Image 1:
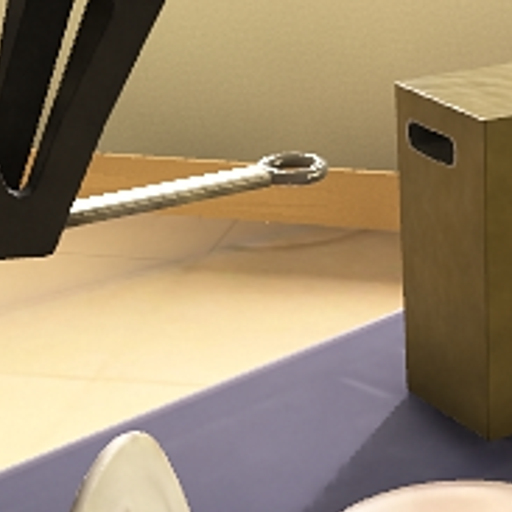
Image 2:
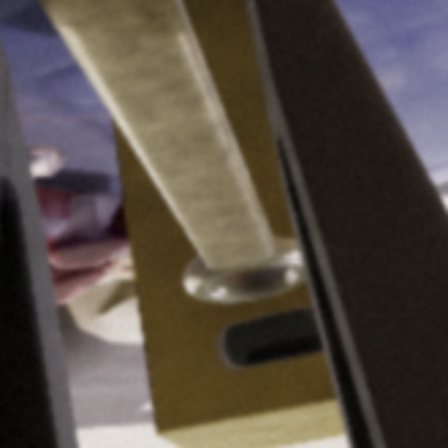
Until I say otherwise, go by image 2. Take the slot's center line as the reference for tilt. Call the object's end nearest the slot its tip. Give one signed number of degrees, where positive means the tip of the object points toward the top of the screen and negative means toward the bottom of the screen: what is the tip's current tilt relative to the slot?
-2
